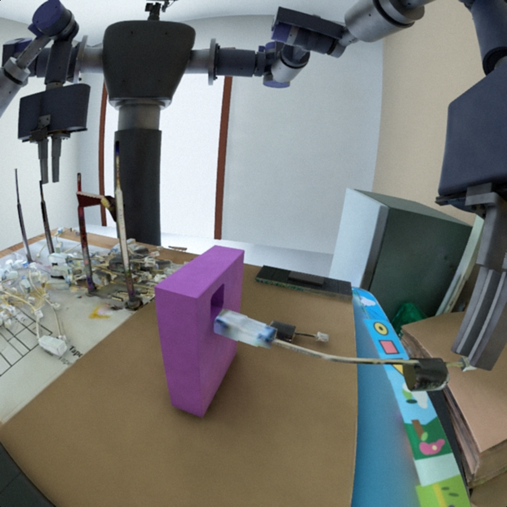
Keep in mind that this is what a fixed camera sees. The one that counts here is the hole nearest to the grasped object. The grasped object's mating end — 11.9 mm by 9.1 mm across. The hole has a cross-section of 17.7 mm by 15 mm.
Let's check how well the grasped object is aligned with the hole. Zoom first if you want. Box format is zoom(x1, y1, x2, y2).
zoom(190, 250, 300, 360)
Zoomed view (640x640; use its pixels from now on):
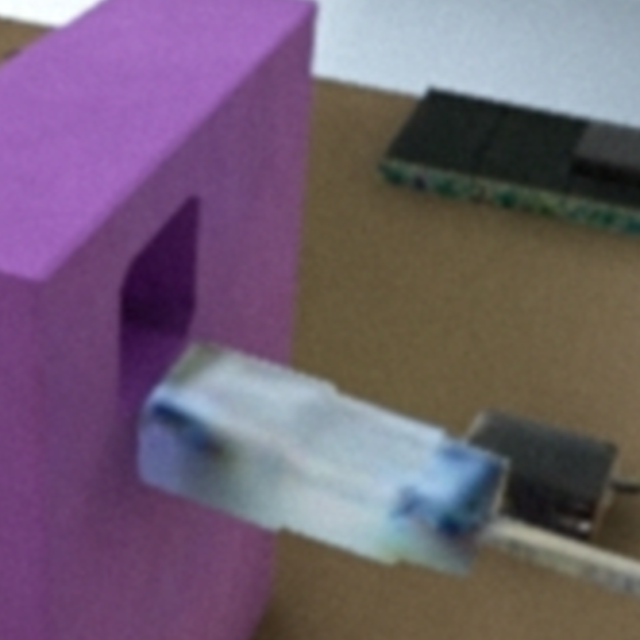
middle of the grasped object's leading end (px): (165, 407)
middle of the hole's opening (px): (160, 303)
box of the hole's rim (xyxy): [117, 182, 201, 430]
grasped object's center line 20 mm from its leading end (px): (384, 477)
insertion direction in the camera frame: [-0.96, -0.17, 0.21]
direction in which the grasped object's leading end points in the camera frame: [-0.94, -0.22, 0.26]
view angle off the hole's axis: 72 degrees
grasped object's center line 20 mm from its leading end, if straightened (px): (390, 461)
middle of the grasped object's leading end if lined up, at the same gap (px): (174, 306)
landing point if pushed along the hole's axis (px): (151, 404)
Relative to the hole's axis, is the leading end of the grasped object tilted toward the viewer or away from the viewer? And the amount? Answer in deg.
2 degrees away
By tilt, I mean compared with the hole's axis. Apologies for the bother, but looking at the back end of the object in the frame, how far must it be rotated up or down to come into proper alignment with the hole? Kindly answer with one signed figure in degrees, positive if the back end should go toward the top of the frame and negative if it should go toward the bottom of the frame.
+4°
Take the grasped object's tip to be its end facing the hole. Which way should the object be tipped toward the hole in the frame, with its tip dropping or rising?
dropping
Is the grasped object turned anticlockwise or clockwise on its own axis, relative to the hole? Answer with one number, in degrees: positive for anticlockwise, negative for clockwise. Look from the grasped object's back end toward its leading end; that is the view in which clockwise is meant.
8
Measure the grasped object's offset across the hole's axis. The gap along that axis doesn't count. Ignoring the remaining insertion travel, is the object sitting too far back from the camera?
Yes.
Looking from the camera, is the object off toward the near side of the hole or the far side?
Far side
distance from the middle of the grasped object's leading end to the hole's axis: 9.6 mm
